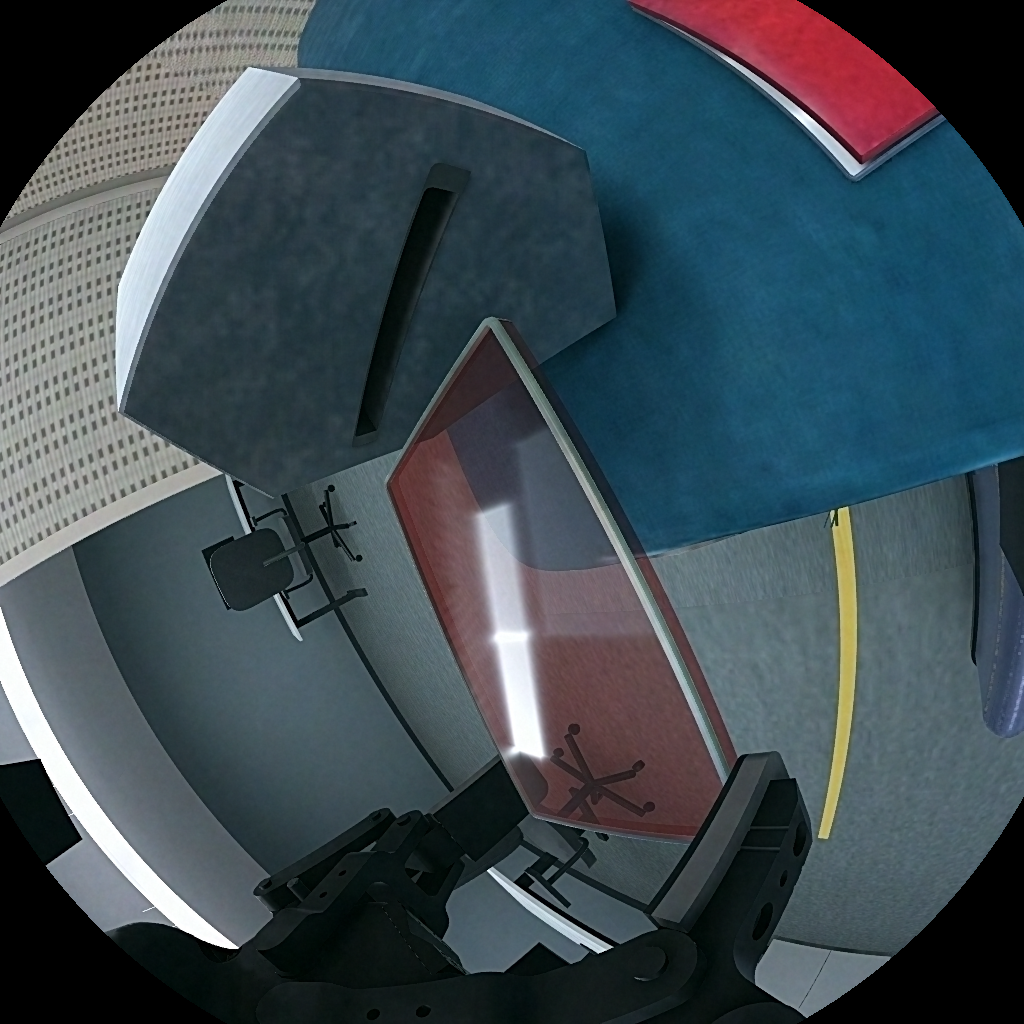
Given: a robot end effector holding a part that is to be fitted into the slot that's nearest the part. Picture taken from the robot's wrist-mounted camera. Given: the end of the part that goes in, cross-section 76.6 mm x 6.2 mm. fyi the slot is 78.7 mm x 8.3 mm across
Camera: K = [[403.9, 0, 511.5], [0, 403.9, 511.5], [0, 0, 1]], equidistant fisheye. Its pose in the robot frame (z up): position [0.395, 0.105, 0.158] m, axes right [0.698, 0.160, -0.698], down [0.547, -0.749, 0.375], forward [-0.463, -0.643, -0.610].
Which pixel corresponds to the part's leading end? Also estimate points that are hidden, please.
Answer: (428, 414)

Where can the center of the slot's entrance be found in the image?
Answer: (391, 335)

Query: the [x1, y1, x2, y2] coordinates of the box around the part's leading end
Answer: [382, 312, 506, 481]

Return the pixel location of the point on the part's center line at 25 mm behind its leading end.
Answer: (463, 494)

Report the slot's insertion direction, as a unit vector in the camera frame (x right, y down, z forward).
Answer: [-0.58, -0.79, 0.18]

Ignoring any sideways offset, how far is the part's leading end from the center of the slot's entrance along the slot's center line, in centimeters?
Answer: 1.45 cm

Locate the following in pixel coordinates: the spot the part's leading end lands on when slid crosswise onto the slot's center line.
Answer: (419, 372)

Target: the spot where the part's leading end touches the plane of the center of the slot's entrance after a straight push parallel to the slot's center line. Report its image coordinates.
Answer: (403, 379)

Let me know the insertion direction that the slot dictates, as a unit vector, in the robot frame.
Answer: [-0.92, 0.39, 0.00]

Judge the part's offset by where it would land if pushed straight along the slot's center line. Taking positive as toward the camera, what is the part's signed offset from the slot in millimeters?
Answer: -19.5 mm

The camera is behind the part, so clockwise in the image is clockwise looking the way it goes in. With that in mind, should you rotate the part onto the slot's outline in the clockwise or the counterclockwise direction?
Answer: Rotate it in the counterclockwise direction.

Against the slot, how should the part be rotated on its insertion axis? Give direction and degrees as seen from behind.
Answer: Anticlockwise 4°

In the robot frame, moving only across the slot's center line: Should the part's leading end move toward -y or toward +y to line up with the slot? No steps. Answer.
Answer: +y

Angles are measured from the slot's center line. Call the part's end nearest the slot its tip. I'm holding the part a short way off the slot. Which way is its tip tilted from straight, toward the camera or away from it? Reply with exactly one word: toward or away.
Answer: away

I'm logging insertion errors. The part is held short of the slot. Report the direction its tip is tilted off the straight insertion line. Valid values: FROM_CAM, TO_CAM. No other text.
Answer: FROM_CAM
